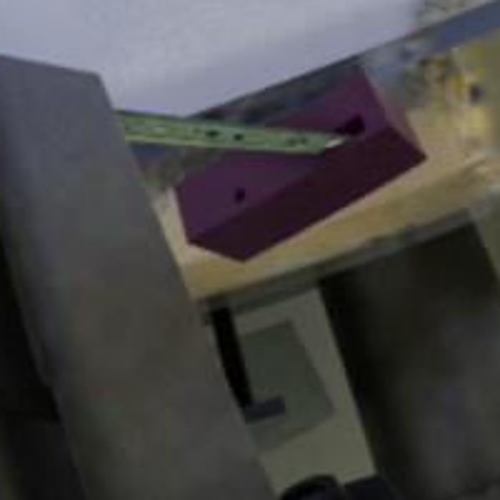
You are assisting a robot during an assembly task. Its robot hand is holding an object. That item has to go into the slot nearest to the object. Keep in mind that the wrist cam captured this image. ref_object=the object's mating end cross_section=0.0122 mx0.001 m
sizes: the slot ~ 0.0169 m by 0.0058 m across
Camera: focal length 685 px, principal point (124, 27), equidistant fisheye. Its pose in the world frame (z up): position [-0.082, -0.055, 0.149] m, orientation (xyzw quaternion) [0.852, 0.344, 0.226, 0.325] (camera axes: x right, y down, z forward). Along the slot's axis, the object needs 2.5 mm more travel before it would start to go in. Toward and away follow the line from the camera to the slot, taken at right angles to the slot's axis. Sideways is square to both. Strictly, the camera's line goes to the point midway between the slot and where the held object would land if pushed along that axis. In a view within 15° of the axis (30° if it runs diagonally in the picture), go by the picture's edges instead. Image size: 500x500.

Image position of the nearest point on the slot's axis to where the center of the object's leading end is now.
(336, 132)
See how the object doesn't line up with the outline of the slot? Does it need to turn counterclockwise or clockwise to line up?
counterclockwise
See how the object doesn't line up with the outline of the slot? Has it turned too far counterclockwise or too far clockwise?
clockwise
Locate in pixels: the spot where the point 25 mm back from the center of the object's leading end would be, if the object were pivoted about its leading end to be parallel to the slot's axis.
(294, 115)
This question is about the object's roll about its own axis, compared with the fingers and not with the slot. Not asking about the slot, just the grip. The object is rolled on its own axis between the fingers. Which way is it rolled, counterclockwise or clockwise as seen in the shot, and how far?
Clockwise, 10°
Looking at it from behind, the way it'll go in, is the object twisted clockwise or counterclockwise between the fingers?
clockwise
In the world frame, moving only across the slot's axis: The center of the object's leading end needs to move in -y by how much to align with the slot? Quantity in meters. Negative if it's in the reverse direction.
-0.0023
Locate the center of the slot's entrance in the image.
(340, 135)
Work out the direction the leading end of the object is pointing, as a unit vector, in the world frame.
[0.96, 0.15, -0.23]
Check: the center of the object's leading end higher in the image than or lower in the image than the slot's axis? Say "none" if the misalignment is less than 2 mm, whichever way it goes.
lower
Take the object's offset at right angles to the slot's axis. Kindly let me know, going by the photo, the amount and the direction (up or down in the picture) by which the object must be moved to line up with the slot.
Up, 3.3 mm
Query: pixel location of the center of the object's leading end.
(333, 144)
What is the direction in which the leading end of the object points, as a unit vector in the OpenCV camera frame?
[0.71, 0.17, 0.68]
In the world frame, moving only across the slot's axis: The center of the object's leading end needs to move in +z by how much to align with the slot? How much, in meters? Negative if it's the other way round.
-0.0029
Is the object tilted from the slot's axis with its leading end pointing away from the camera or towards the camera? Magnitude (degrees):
8° away
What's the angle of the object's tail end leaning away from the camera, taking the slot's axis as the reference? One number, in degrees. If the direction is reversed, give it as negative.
-8
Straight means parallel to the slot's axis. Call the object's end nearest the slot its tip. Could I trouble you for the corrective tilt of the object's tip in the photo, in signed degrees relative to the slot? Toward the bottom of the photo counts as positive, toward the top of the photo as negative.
+14°
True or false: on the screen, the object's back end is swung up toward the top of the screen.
False
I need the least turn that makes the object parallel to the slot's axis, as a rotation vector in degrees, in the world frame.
[0, -14, -9]
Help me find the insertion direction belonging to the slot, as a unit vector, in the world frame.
[1.00, 0.00, 0.00]
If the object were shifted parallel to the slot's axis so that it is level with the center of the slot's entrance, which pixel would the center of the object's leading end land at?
(337, 146)
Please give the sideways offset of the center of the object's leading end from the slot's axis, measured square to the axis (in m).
0.0037
